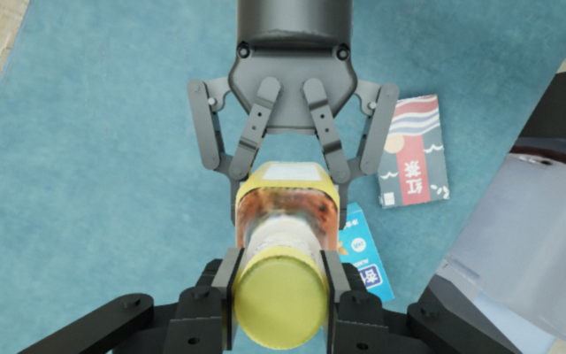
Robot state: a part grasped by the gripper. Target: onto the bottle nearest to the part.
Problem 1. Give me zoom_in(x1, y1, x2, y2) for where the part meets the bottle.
zoom_in(220, 190, 370, 340)
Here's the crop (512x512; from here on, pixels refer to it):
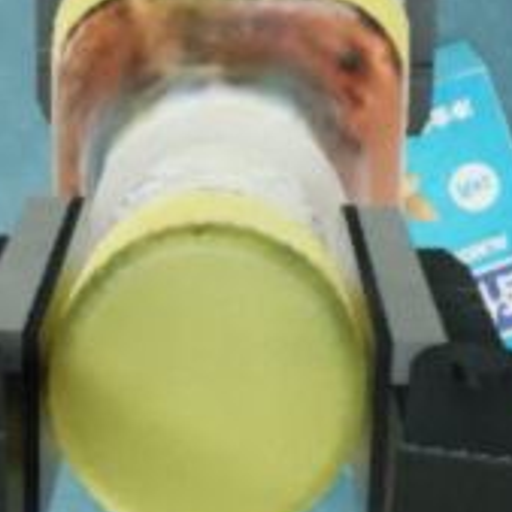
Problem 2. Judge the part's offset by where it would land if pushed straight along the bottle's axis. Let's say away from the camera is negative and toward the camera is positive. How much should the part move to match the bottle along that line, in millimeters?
+2.5 mm
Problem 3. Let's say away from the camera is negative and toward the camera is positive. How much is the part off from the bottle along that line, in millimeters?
-2.5 mm
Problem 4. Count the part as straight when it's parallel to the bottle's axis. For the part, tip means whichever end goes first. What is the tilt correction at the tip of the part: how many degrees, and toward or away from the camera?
8° toward the camera
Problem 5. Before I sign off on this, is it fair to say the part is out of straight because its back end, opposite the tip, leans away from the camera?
No
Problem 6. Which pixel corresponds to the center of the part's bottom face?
(210, 328)
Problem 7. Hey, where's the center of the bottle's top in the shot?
(212, 294)
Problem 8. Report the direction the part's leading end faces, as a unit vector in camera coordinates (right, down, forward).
[0.01, 0.01, 1.00]
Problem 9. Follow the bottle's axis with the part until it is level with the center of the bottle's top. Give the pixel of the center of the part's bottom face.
(211, 316)
